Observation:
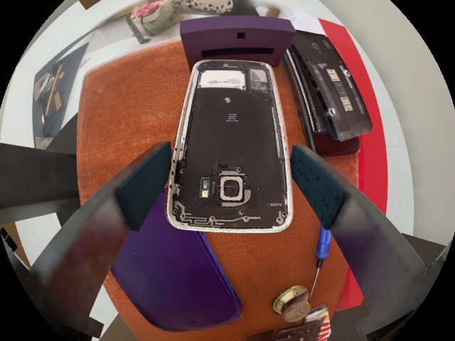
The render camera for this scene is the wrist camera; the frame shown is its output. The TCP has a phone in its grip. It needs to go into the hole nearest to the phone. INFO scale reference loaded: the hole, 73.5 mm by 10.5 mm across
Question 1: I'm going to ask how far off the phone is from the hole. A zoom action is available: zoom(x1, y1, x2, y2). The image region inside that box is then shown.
zoom(130, 0, 390, 260)
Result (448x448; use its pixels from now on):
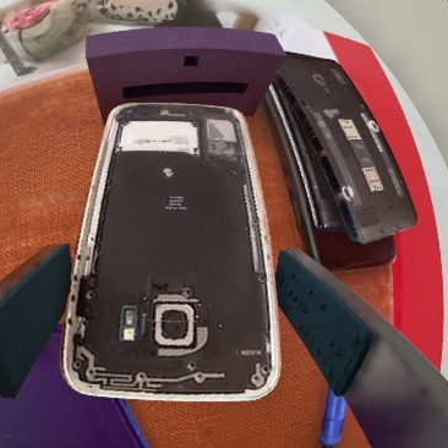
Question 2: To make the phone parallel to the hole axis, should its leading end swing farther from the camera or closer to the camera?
closer
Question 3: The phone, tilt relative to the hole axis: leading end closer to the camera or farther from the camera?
farther
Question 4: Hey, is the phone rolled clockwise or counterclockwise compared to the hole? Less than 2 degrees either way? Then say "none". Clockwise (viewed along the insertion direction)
none
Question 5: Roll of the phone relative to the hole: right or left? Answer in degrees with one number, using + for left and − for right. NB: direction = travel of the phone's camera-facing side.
1.0
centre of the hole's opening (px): (186, 88)
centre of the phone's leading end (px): (178, 108)
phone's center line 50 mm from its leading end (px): (176, 170)
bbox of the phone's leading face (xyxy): [121, 102, 234, 119]
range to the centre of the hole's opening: 17.5 cm
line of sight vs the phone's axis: 33.2 degrees
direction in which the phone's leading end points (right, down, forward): [0.03, -0.95, 0.32]
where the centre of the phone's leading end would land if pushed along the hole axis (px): (173, 89)
